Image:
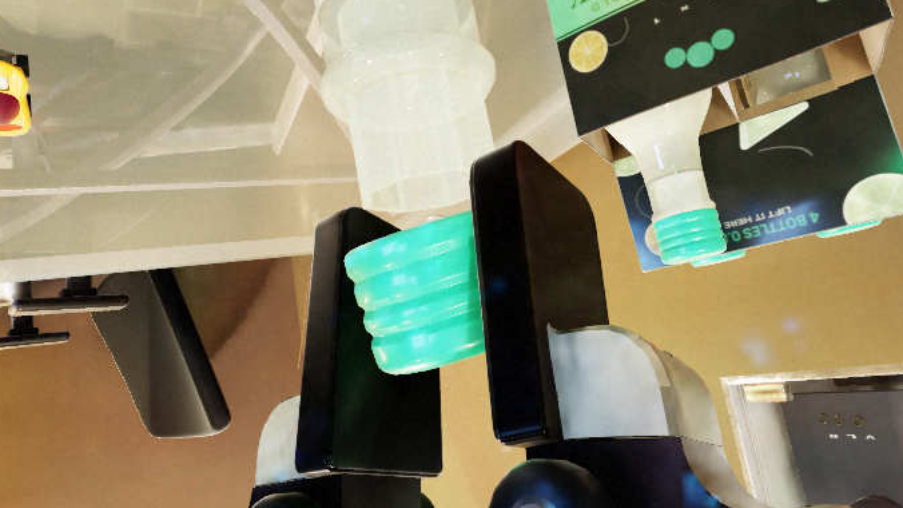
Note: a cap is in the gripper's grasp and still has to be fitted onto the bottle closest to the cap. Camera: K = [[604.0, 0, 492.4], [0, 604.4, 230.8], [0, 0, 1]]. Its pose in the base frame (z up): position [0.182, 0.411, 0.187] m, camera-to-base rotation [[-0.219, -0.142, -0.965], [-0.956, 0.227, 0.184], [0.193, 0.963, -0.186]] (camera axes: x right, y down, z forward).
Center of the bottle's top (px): x=429, y=192
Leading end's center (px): x=430, y=227
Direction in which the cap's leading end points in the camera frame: [-0.31, -0.95, 0.02]
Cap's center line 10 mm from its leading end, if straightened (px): x=442, y=296
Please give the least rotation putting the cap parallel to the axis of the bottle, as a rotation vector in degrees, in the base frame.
[-5, 10, 0]
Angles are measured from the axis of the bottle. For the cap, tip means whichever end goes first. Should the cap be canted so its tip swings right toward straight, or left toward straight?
Right
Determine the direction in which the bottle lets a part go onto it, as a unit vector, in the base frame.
[0.00, 0.00, -1.00]
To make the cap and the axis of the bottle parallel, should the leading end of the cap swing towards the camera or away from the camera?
Away
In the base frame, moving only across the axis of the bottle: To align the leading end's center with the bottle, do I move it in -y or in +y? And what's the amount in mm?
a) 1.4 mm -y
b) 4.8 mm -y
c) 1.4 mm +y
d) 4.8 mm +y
a
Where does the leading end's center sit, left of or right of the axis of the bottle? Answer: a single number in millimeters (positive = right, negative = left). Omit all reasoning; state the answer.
-0.8
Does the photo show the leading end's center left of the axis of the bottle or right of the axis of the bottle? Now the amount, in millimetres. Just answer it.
0.8 mm left
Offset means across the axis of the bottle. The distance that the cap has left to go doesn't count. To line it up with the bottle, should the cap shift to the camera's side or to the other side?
the camera's side
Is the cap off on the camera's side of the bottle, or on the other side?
the other side
